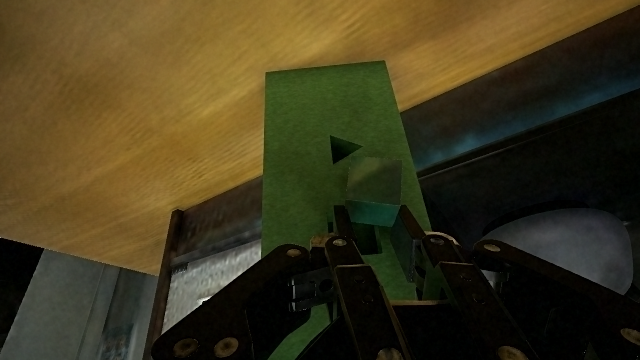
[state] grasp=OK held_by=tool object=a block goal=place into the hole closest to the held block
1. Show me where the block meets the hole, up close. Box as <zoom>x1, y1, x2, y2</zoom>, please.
<zoom>280, 140, 440, 300</zoom>
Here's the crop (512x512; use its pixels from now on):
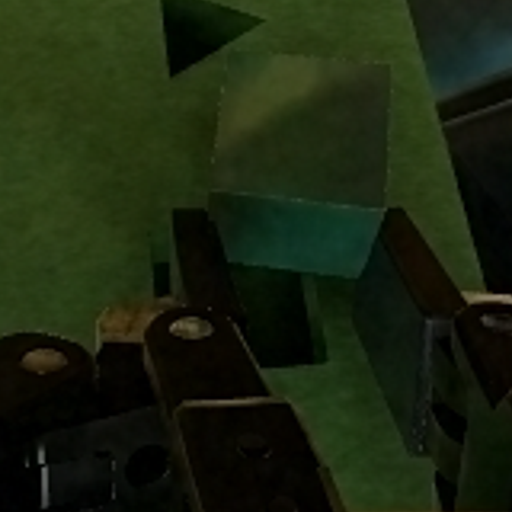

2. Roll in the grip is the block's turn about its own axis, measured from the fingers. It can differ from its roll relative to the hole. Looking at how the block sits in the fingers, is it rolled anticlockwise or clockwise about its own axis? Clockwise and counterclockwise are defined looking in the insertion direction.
Clockwise

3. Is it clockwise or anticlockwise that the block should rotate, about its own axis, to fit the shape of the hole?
Anticlockwise

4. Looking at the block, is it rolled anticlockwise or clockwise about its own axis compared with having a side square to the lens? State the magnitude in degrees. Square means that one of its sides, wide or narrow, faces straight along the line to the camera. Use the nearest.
4 degrees anticlockwise

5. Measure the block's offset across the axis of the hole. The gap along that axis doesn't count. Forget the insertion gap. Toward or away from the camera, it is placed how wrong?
Too far away from the camera

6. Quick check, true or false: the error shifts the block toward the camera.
False
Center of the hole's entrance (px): (234, 293)
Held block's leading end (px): (289, 201)
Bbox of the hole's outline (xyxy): [148, 214, 329, 378]
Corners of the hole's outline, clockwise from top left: (148, 228), (301, 214), (329, 363), (162, 378)
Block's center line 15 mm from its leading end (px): (297, 158)
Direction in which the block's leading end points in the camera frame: [0.05, 0.51, 0.86]
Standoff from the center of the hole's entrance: 11.0 mm
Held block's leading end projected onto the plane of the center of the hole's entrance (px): (285, 230)
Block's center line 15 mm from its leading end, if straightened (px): (295, 156)
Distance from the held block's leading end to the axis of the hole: 15.2 mm
